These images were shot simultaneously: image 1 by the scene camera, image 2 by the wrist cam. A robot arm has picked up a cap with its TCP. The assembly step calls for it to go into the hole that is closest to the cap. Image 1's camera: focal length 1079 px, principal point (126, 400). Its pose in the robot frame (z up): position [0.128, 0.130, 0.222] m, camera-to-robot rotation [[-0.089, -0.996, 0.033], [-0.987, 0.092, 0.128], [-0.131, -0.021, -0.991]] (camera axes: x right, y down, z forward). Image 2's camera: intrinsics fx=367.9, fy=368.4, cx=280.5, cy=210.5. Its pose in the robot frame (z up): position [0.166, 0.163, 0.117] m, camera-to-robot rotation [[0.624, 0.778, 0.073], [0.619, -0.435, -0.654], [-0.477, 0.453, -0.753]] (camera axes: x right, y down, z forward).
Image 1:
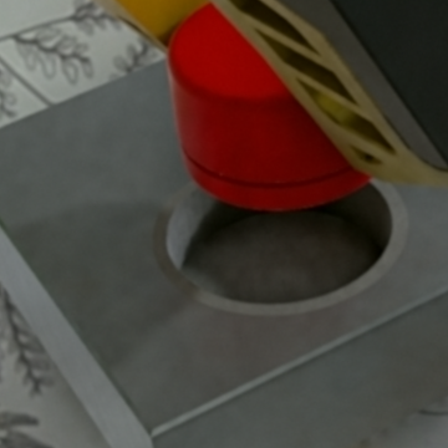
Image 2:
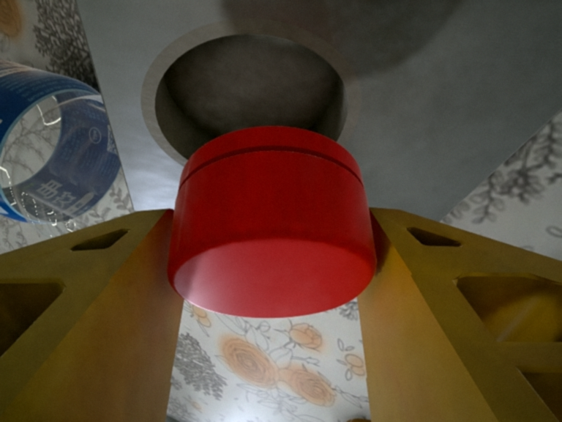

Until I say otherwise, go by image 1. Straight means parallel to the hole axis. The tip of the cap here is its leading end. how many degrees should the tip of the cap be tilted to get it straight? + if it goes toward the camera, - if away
+2°

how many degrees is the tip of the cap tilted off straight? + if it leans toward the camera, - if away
-2°

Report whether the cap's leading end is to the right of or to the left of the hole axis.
Right

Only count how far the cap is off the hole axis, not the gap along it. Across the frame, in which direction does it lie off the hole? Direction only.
right

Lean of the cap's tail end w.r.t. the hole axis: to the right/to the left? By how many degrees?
Left, 1°

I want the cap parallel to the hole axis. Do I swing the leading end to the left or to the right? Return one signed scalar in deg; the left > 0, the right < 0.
1

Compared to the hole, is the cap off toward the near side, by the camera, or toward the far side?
Toward the far side, 5.4 mm.

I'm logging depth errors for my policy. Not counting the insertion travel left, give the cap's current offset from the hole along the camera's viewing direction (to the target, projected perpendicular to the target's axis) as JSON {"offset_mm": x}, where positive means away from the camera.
{"offset_mm": 5.4}
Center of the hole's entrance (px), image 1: (277, 226)
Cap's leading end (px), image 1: (288, 140)
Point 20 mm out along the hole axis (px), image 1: (269, 106)
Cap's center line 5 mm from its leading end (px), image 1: (286, 110)
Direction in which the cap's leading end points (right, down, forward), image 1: [0.18, 0.63, 0.75]
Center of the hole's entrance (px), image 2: (254, 122)
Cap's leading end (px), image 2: (271, 192)
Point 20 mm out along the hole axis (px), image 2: (254, 225)
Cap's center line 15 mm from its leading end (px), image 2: (273, 275)
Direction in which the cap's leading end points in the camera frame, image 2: [-0.03, -0.83, 0.56]
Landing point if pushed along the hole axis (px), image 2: (270, 143)
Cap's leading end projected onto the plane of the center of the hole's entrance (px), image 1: (292, 201)
